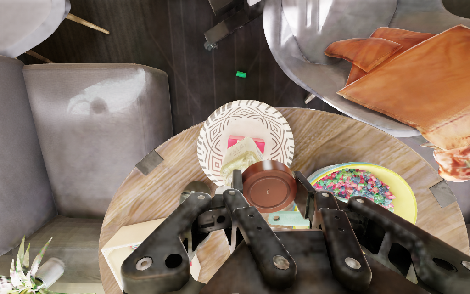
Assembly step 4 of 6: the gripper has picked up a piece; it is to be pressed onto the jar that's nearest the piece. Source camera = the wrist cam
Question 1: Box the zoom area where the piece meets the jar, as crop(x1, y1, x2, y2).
crop(190, 100, 330, 240)
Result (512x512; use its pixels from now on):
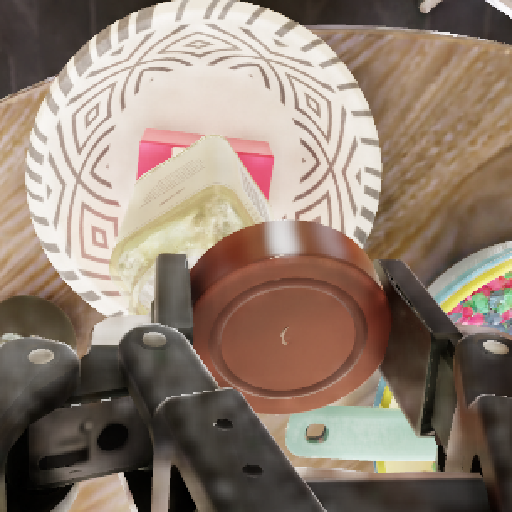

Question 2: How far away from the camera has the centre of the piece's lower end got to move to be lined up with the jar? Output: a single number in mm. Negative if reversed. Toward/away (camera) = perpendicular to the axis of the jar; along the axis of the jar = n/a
+12.0

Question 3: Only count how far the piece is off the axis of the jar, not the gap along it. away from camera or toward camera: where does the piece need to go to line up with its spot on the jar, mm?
away from camera, 12.0 mm

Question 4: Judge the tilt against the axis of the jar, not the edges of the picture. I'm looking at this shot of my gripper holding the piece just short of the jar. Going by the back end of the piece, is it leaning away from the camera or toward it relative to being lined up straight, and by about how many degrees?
Away from the camera, 15°

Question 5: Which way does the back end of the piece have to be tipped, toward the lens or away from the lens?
Toward the lens

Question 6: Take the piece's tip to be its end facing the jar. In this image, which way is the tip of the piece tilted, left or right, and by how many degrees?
Left, 2 degrees

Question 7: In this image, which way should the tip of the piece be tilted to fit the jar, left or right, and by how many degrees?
Right, 2 degrees
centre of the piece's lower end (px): (278, 302)
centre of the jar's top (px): (201, 318)
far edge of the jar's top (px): (209, 385)
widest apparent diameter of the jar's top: 149 px
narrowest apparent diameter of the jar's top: 136 px
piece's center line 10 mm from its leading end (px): (285, 333)
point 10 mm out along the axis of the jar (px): (201, 337)
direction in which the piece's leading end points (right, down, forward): [-0.01, -0.50, 0.87]
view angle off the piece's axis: 41°
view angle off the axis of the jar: 26°

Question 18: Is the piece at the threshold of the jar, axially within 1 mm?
no
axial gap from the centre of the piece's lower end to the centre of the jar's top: 19.5 mm
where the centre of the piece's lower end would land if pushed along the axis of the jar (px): (271, 268)
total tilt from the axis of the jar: 15°
